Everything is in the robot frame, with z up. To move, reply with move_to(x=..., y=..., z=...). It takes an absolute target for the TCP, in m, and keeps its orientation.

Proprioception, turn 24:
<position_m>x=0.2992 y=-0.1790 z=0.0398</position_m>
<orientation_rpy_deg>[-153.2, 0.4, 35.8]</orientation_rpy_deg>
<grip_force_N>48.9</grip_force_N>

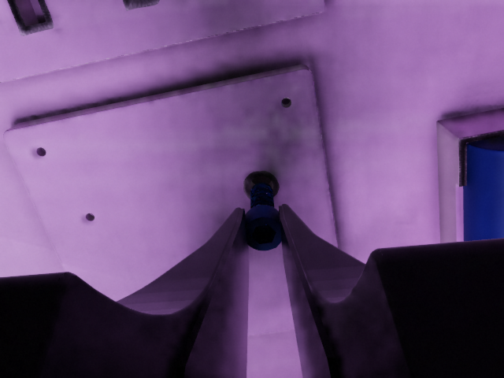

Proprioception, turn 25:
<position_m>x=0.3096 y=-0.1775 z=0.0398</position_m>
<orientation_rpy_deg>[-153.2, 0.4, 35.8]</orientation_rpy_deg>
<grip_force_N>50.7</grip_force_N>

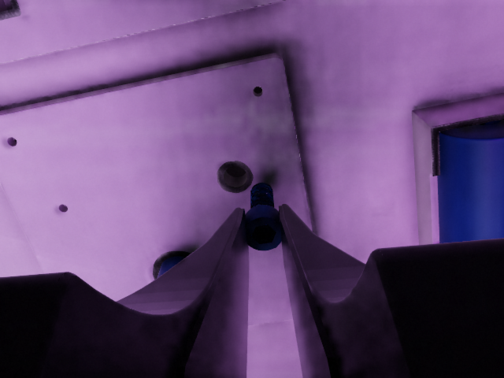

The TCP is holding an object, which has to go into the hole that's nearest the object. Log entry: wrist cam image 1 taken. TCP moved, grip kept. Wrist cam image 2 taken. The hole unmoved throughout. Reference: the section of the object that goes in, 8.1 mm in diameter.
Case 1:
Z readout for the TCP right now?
0.0398
